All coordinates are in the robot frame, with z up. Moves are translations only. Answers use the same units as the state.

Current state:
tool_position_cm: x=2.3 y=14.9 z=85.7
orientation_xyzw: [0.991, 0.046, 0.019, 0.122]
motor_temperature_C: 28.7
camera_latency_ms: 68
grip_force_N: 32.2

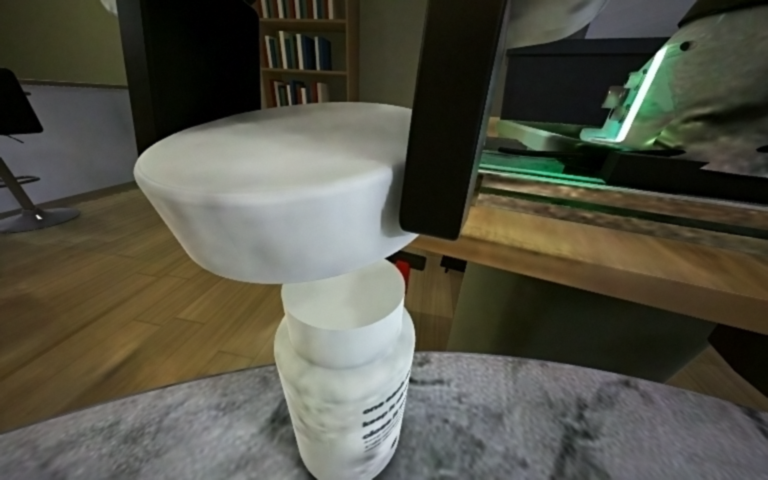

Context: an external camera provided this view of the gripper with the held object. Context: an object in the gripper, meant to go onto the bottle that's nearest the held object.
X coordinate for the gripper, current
2.3 cm
